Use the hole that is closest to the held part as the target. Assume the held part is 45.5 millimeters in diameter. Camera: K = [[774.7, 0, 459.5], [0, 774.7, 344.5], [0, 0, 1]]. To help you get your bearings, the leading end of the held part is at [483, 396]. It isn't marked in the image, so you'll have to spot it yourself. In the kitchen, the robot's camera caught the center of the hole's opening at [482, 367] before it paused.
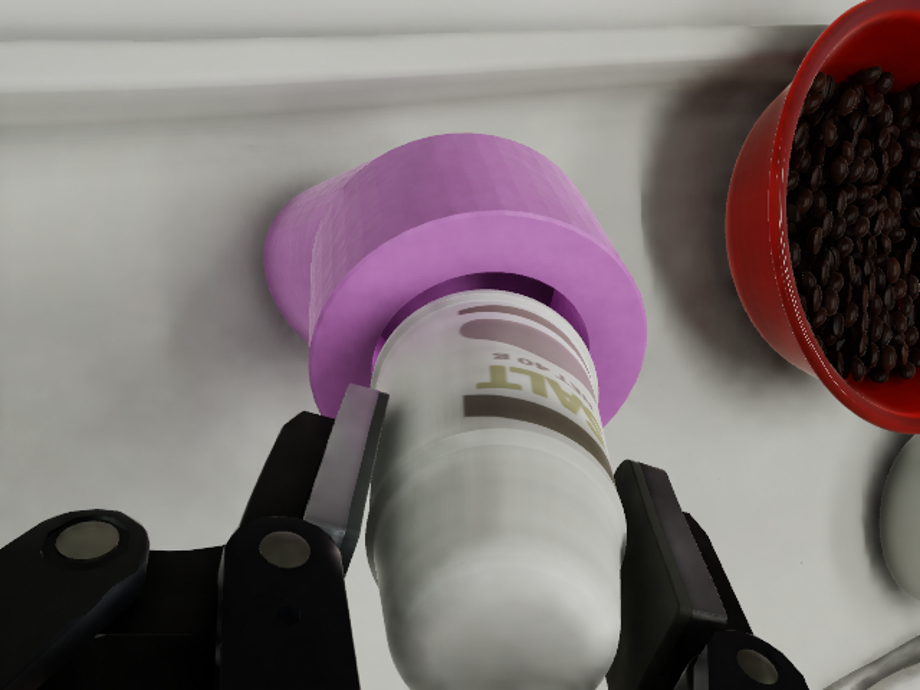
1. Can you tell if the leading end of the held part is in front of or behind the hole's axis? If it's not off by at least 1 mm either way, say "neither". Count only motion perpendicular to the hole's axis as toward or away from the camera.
neither
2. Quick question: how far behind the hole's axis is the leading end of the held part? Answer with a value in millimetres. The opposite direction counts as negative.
-0.4
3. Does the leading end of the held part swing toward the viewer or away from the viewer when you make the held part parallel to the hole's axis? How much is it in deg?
Toward, 15.9°
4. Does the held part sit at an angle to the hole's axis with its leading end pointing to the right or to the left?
Right
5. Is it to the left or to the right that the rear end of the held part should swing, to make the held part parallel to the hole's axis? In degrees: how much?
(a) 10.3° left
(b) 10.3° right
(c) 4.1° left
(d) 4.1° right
d
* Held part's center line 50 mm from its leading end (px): [496, 547]
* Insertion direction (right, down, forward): [-0.14, -0.58, 0.80]
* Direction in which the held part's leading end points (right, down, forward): [-0.01, -0.37, 0.93]
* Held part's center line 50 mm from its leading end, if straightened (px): [538, 607]
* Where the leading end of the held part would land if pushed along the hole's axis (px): [476, 367]
